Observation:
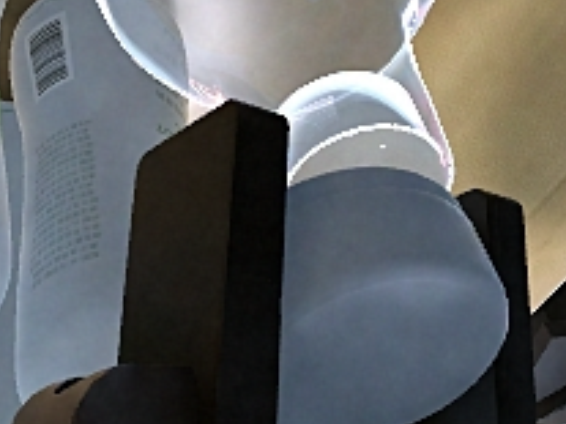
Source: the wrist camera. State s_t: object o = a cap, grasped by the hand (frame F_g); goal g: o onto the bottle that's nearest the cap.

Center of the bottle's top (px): [365, 191]
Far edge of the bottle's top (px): [385, 248]
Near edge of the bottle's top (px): [342, 126]
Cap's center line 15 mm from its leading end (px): [382, 363]
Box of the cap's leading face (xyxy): [209, 165, 465, 350]
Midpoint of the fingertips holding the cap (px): [338, 183]
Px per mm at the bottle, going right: 7.7
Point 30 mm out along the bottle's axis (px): [439, 370]
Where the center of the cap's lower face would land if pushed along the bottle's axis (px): [306, 167]
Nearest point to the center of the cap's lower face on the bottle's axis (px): [404, 286]
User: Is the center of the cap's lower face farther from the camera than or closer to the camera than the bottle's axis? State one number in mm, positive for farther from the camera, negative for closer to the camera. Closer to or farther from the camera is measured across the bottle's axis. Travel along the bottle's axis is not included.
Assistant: -7.8
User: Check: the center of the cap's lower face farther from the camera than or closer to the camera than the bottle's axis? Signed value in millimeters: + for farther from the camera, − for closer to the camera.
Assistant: -7.8
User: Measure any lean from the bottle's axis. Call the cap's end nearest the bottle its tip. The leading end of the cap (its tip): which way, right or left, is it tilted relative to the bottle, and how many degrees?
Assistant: Left, 1.8°
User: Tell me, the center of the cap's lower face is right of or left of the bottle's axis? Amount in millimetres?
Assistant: Left, 5.9 mm
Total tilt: 2.5°
